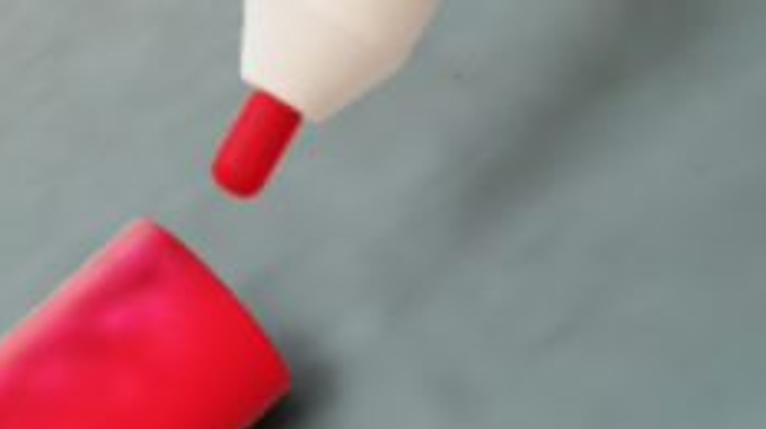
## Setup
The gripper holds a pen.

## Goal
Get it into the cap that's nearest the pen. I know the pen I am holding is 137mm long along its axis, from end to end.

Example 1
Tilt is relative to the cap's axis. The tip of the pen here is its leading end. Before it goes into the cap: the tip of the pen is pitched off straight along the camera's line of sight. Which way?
Away from the lens
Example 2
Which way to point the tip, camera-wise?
Toward the camera.
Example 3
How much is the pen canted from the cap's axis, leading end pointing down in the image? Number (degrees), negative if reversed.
+17.7
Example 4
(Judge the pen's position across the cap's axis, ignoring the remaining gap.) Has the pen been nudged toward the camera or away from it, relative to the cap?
Toward it
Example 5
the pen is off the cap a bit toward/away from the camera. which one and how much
toward, 4.1 mm
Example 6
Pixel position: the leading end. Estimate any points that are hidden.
[227, 191]
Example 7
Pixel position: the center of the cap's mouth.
[215, 301]
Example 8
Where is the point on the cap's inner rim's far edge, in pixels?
[203, 311]
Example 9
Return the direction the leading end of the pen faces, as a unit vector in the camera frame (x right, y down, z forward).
[-0.50, 0.86, 0.12]
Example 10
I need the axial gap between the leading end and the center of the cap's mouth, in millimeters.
5.0
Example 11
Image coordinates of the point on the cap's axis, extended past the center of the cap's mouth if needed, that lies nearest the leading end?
[268, 253]
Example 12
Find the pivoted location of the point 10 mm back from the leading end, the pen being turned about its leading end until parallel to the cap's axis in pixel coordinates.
[334, 94]
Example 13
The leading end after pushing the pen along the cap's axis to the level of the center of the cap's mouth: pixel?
[173, 240]
